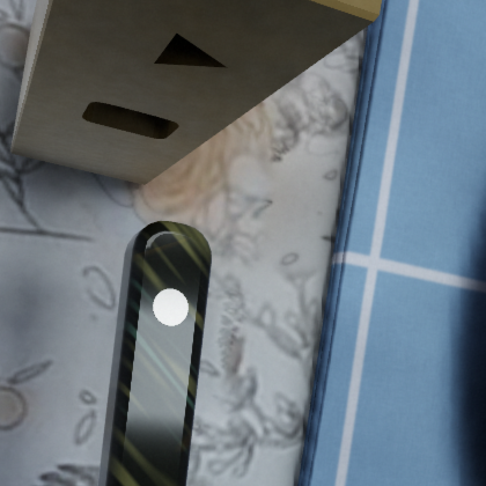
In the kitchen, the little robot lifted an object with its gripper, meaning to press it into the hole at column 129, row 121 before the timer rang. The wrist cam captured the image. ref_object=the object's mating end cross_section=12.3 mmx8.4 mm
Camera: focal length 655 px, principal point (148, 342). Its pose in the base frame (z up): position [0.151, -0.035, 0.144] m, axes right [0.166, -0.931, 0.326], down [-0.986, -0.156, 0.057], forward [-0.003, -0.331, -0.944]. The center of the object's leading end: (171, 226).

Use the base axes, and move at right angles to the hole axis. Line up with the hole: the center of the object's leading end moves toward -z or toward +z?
-z
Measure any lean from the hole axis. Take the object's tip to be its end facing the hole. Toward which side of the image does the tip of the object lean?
Left
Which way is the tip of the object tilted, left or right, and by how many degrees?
Left, 2.8 degrees
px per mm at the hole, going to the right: 6.2
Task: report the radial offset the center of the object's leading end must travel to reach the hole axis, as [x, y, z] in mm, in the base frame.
[0.0, 6.7, -9.2]
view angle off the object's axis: 74.8°
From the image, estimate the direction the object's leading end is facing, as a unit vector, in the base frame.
[0.99, 0.02, -0.10]
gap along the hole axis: 0.0168 m
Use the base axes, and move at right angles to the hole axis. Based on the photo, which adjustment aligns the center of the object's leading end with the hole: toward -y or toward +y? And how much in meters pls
+y, 0.0067 m
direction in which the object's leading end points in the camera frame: [0.11, -0.99, 0.09]
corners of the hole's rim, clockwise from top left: (91, 99), (183, 123), (163, 140), (79, 119)
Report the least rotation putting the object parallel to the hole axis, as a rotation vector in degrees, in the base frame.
[0, -6, -1]
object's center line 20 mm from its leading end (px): (156, 355)
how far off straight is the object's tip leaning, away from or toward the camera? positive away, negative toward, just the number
+5.2°
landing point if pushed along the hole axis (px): (189, 117)
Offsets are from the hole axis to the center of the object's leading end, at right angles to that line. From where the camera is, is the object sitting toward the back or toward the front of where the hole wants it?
front
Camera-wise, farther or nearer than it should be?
Nearer
